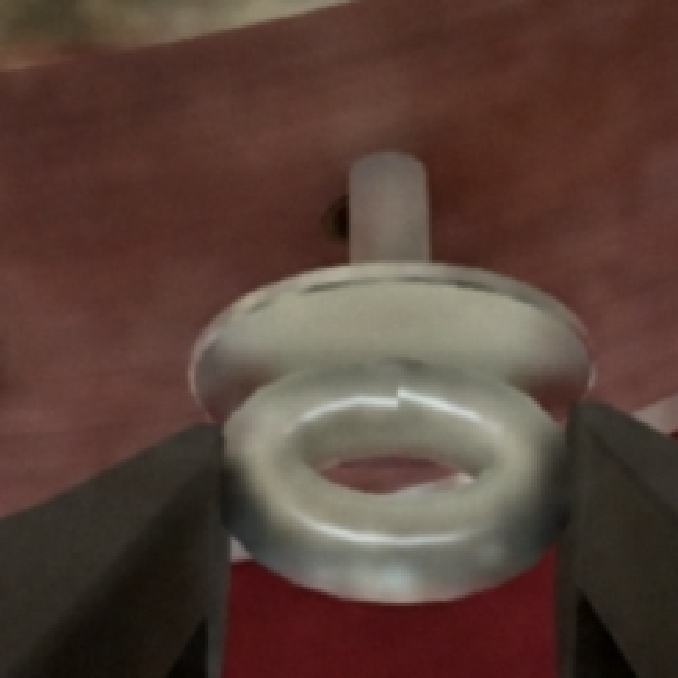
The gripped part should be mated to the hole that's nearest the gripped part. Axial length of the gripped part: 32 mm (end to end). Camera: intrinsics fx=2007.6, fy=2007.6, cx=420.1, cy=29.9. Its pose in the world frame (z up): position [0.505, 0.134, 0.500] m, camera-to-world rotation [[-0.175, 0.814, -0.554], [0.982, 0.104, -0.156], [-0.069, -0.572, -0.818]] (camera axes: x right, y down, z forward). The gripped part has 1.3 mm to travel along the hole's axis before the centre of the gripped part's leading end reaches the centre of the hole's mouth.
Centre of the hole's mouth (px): (373, 217)
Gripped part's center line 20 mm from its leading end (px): (394, 428)
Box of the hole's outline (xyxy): [333, 194, 412, 240]
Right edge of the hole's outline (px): (413, 205)
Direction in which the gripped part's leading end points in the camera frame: [-0.03, -0.80, 0.60]
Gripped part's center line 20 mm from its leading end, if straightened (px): (460, 422)
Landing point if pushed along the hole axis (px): (383, 158)

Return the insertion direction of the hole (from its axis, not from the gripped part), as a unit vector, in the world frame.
[-0.91, -0.42, 0.00]

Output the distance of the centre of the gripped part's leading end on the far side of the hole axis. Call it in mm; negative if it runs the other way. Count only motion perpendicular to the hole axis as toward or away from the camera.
-7.8

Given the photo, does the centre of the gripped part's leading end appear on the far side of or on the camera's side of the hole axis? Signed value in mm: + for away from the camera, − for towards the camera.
-7.8

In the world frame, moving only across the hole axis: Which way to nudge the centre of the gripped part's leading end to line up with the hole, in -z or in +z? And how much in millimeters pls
7.9 mm -z

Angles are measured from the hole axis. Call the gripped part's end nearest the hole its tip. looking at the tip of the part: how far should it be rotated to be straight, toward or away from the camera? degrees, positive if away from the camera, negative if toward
-3°

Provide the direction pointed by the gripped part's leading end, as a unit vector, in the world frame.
[-0.98, -0.21, -0.04]

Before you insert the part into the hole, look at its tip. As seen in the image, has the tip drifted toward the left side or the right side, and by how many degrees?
The right side, 12 degrees

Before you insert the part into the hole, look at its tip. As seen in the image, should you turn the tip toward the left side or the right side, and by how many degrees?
The left side, 12 degrees
